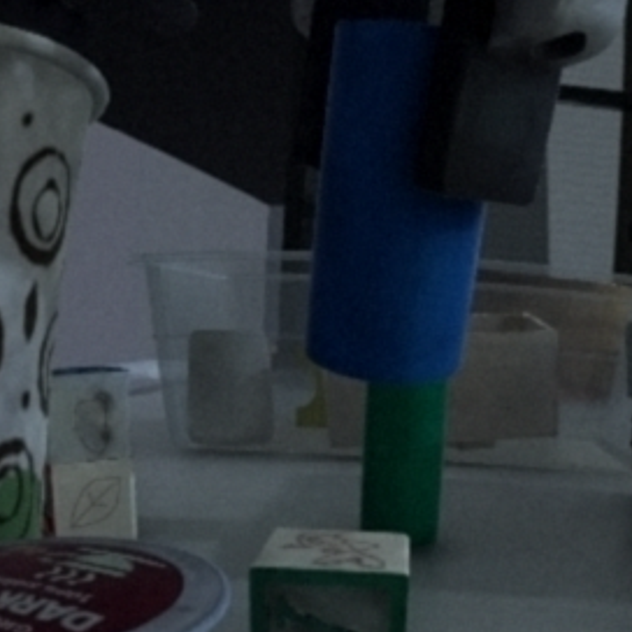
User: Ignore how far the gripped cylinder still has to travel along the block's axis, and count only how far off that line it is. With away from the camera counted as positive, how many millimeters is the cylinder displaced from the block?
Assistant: -6.2 mm
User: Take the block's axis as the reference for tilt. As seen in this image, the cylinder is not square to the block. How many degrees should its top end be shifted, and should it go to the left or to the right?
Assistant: 3 degrees, to the left
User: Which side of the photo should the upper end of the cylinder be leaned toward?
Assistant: The left.
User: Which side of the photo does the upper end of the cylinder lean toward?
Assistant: The right.
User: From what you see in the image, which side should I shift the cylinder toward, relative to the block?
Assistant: The left
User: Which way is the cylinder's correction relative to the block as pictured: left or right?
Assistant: Left
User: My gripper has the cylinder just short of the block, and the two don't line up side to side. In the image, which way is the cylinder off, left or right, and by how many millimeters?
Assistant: Right, 7.4 mm
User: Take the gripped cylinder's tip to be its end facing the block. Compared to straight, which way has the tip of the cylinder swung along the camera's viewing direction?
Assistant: Away from the camera
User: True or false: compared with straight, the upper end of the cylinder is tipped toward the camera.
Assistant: True
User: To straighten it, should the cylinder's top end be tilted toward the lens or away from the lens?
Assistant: Away from the lens, 17 degrees.
